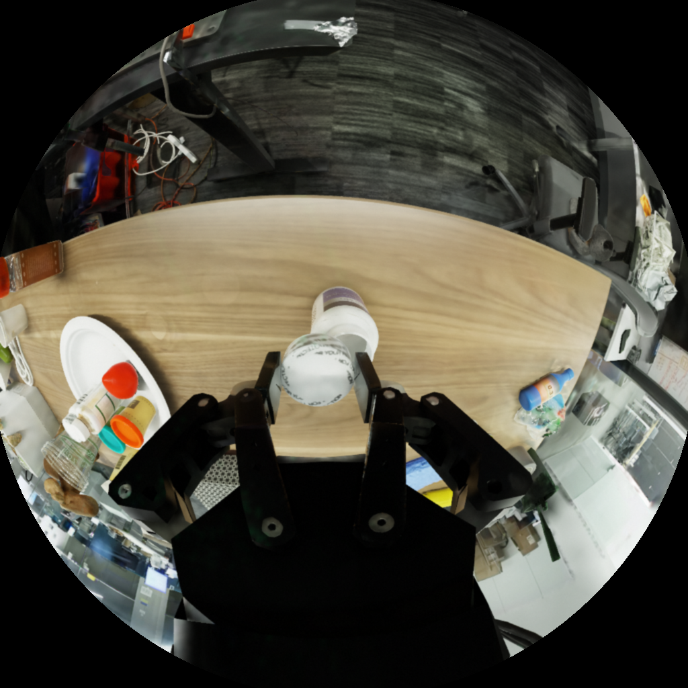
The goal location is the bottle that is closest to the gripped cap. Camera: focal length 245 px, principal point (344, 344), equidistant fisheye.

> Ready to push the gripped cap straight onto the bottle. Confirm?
Not yet. Move the gripped cap 18 mm right and 1 mm toward the camera. Then push it straight on.

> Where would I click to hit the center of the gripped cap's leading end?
(317, 362)

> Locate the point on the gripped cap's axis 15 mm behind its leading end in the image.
(317, 376)

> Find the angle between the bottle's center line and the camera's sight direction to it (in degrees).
30 degrees

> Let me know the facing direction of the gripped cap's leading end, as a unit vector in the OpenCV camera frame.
[-0.10, -0.45, 0.89]

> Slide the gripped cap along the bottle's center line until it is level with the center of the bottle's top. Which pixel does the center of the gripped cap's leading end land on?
(317, 359)

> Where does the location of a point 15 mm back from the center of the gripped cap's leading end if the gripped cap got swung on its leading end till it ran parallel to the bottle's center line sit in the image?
(317, 376)

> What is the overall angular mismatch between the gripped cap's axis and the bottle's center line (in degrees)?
1 degree
